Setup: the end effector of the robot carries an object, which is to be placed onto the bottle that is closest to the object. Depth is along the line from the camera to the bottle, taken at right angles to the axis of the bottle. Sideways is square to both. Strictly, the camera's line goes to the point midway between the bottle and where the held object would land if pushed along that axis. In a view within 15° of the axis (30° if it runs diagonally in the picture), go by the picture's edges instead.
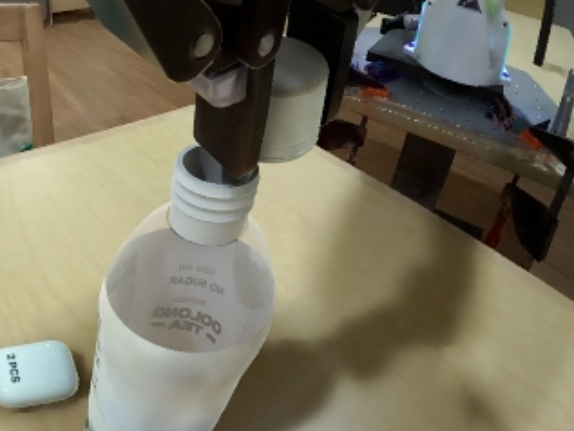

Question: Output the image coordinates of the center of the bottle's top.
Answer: (218, 163)

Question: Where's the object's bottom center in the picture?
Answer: (267, 127)

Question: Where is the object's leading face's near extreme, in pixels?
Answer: (263, 163)

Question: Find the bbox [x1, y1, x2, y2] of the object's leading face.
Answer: [216, 96, 318, 164]

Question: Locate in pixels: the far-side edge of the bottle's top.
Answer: (223, 142)

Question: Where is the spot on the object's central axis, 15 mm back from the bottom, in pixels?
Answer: (273, 85)

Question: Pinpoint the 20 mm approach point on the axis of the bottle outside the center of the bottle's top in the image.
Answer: (227, 101)

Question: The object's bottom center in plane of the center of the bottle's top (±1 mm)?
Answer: no

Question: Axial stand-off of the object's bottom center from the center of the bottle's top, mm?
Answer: 9.0 mm

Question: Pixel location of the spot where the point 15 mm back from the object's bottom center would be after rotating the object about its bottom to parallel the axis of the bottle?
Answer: (275, 80)

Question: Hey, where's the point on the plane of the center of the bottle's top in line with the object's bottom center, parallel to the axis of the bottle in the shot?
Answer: (262, 153)

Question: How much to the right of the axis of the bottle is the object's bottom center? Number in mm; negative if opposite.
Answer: 13.0

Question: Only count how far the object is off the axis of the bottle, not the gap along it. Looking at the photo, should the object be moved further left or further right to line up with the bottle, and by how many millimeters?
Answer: Further left, 13.0 mm

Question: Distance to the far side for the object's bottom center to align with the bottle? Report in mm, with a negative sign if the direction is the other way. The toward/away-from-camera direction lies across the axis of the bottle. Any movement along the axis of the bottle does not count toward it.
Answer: -10.4

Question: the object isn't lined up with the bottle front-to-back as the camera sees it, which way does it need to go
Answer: forward, toward the camera

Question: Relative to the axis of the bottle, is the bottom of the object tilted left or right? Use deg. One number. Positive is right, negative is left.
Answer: 3

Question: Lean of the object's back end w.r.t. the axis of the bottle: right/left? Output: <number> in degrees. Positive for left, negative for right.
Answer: 3

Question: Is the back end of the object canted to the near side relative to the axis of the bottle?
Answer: yes

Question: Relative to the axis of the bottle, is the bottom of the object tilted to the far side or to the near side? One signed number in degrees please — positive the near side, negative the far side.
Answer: -12
